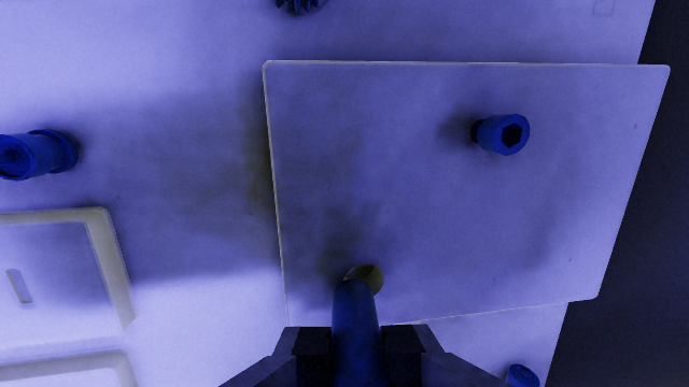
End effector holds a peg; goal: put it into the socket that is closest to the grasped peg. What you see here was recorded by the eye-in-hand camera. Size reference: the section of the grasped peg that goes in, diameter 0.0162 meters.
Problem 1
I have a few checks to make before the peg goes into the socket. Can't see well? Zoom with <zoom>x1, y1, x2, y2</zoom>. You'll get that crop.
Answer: <zoom>240, 177, 450, 387</zoom>
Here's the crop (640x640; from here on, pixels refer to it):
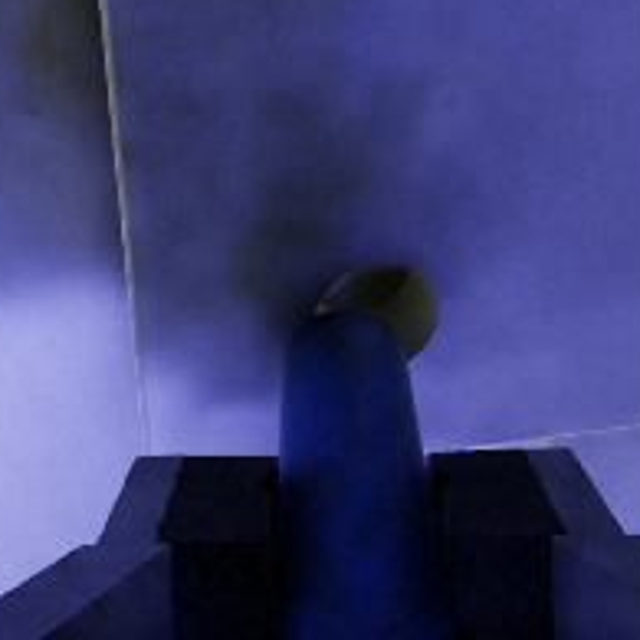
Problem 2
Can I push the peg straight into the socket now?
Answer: No. Tilt the peg's back end 8° to the right and 3° away from the viewer, pivoting on its leading end. Move the peg 5.6 mm to the right and 2.6 mm toward the viewer. Then push it straight in.
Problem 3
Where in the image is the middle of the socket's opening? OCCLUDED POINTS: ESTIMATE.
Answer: (377, 320)
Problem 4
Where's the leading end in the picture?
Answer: (344, 359)
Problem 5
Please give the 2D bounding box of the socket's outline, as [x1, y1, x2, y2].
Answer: [315, 265, 438, 373]
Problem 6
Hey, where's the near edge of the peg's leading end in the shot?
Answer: (328, 308)
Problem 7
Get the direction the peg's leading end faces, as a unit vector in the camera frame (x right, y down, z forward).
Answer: [0.00, -0.29, 0.96]
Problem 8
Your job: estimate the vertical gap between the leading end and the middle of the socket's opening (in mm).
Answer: 2.3
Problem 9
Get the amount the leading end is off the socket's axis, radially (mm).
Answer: 6.2
